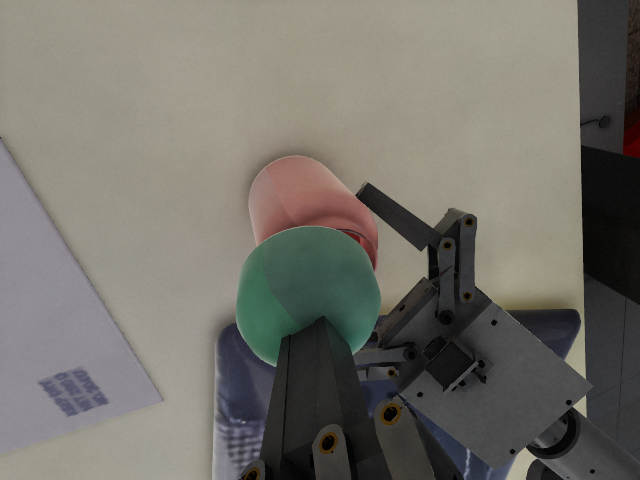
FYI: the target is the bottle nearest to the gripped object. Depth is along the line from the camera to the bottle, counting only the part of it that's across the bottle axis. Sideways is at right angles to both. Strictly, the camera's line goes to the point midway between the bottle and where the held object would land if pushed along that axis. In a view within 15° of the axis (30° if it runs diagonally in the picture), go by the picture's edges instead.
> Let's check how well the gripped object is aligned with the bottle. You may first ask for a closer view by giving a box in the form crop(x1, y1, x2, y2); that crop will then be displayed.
crop(170, 150, 440, 420)
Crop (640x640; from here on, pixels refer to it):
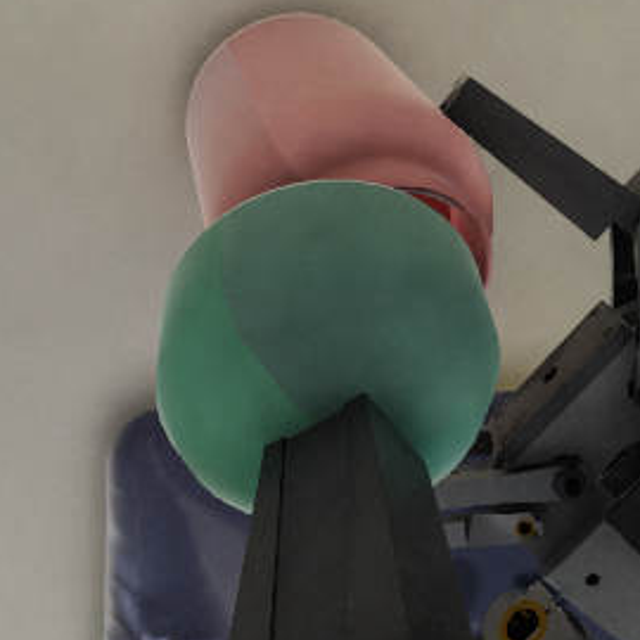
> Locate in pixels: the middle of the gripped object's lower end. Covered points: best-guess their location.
[321, 311]
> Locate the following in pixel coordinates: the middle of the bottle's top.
[384, 286]
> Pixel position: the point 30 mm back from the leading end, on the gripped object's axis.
[332, 404]
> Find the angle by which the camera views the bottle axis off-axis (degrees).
35°
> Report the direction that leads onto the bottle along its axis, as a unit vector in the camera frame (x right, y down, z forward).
[-0.24, -0.43, 0.87]
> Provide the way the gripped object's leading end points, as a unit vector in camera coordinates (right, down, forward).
[-0.11, -0.52, 0.85]
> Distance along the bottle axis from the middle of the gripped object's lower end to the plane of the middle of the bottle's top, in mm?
6.2 mm
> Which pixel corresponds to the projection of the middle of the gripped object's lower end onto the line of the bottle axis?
[391, 299]
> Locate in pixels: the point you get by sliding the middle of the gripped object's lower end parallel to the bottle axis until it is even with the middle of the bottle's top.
[316, 297]
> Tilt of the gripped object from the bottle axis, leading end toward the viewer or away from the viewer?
Toward
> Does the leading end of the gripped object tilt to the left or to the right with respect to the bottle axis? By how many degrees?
Right, 9°
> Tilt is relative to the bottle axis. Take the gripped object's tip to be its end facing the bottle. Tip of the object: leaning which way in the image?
Right
